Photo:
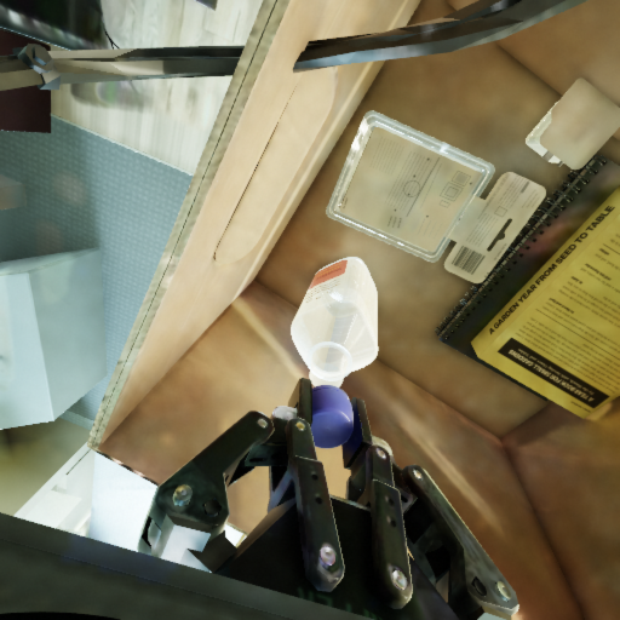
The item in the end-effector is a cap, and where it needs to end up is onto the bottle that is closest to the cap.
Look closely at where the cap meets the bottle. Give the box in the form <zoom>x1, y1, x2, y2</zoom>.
<zoom>260, 320, 390, 450</zoom>
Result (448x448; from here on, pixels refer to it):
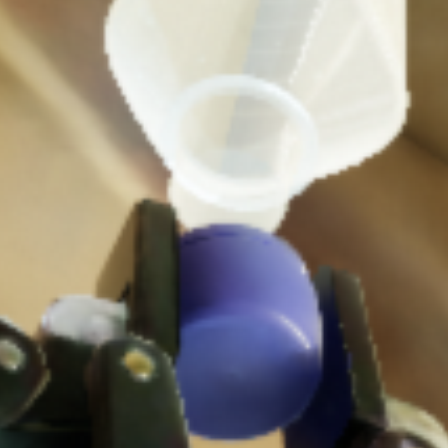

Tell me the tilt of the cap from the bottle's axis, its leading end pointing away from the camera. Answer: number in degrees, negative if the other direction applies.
4

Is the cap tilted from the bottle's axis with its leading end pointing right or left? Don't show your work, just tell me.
Left

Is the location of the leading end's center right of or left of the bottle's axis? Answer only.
Right

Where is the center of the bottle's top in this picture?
(227, 198)

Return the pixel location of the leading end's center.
(225, 289)

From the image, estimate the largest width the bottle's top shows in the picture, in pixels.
120

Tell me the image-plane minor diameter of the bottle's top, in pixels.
94

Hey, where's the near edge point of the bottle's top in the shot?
(236, 150)

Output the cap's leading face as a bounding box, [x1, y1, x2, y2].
[142, 219, 309, 354]

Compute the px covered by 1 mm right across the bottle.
5.2

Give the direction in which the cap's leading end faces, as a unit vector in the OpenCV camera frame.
[0.01, -0.39, 0.92]

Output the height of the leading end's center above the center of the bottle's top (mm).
26.6

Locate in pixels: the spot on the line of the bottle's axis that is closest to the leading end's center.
(207, 289)

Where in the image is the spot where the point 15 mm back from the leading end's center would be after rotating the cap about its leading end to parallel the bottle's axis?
(213, 351)

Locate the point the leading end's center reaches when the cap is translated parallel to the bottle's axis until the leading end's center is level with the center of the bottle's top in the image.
(243, 197)
